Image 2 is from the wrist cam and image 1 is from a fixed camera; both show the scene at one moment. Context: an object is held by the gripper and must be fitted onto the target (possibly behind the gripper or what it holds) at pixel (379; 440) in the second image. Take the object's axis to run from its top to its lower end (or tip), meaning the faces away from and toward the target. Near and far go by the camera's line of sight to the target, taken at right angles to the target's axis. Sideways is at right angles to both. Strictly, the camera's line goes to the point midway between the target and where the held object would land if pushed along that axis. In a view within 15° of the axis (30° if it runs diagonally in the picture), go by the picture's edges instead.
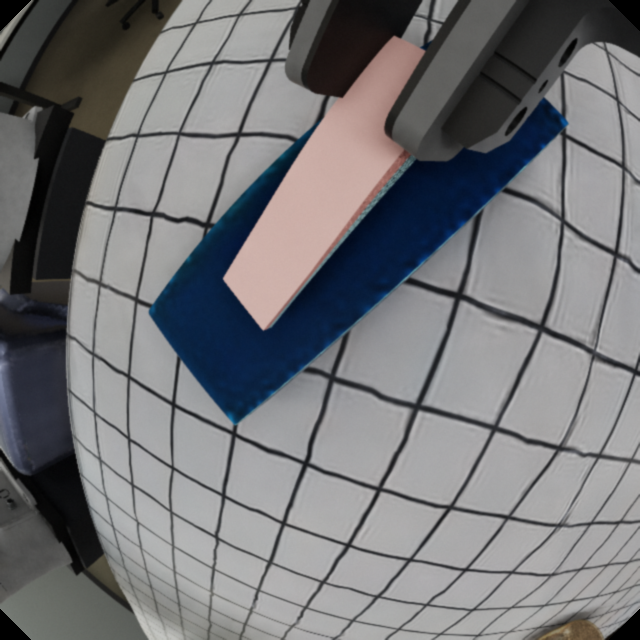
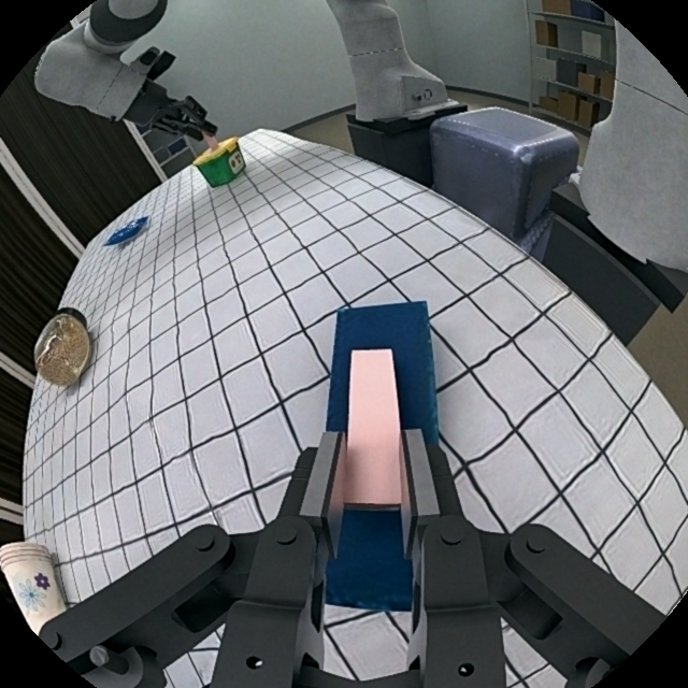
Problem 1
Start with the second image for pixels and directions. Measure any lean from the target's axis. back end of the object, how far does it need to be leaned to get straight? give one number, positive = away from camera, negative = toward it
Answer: -9°
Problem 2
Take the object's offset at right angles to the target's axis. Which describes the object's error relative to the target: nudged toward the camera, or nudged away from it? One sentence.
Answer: It's nudged away from the camera.
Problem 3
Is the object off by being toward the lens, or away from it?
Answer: Away from the lens, 3.6 mm.
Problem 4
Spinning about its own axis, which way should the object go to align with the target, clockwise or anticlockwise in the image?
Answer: It should go clockwise.
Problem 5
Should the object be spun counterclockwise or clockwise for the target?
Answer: Clockwise
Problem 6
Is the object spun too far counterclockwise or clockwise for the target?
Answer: Counterclockwise
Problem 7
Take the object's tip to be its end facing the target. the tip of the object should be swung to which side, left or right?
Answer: right
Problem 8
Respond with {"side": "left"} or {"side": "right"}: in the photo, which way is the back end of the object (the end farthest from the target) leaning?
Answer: {"side": "right"}
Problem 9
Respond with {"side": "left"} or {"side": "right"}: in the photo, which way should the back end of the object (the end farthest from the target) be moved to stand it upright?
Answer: {"side": "left"}
